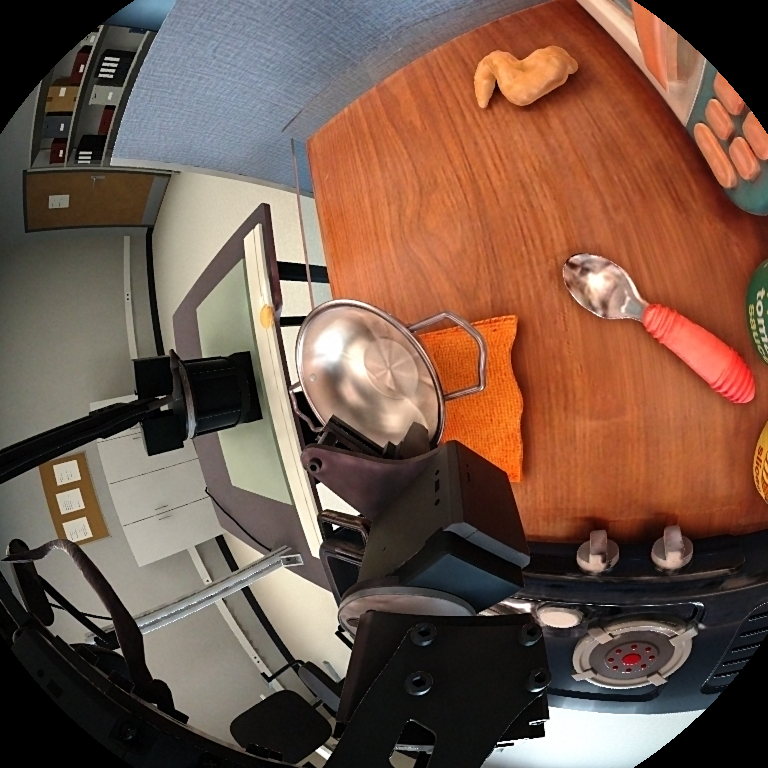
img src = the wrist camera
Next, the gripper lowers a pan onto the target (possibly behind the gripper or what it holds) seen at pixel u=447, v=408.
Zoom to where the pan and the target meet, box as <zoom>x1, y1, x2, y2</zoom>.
<zoom>180, 180, 590, 590</zoom>
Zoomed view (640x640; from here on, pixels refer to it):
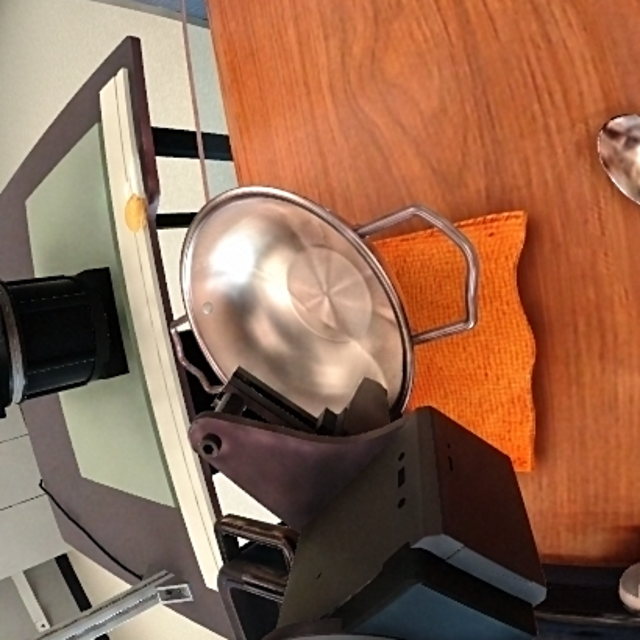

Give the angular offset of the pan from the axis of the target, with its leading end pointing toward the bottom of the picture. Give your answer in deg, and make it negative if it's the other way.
-16

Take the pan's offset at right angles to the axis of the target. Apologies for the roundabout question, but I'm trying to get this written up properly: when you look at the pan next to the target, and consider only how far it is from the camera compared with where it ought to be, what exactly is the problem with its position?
It's too far from the camera
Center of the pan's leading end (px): [328, 295]
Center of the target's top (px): [417, 356]
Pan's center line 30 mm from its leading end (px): [279, 330]
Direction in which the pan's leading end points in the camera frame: [0.57, -0.43, 0.70]
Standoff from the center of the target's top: 33 mm
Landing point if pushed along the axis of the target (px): [374, 285]
